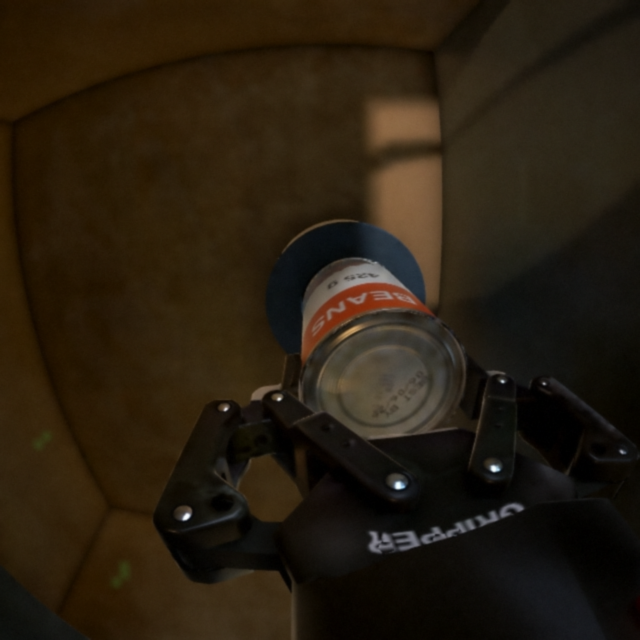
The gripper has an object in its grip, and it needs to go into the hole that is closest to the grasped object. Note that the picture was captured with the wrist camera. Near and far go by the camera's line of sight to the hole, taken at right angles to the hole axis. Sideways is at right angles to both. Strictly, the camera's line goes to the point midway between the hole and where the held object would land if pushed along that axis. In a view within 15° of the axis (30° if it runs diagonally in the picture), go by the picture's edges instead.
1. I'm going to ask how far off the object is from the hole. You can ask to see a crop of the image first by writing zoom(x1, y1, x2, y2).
zoom(240, 180, 480, 420)
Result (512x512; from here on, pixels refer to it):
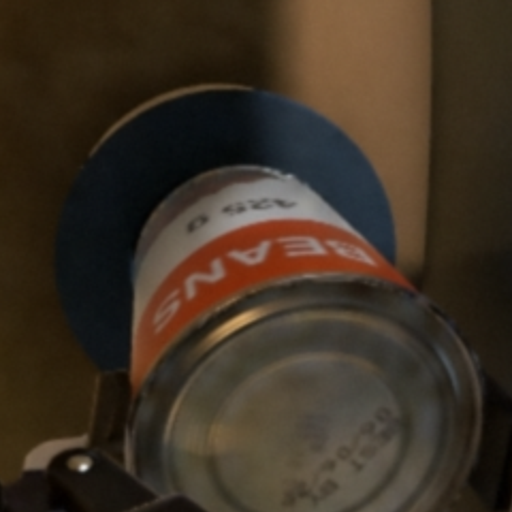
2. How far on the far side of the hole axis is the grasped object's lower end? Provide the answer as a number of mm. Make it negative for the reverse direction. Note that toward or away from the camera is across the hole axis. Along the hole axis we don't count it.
-4.1
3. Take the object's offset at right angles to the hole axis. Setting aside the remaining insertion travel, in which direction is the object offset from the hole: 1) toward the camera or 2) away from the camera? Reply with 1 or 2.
1
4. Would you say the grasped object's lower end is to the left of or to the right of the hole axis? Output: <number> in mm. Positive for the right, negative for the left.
+3.4
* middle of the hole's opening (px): (229, 265)
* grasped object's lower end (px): (243, 273)
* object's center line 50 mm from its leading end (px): (266, 331)
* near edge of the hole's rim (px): (190, 174)
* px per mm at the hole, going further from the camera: 2.5
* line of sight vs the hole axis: 17.6 degrees
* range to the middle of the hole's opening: 27.0 cm
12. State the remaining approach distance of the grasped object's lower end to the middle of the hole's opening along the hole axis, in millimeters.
Unclear at this size: roughly 17 to 45 mm. A closer look would help.
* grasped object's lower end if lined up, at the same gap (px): (238, 288)
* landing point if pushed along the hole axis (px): (234, 252)
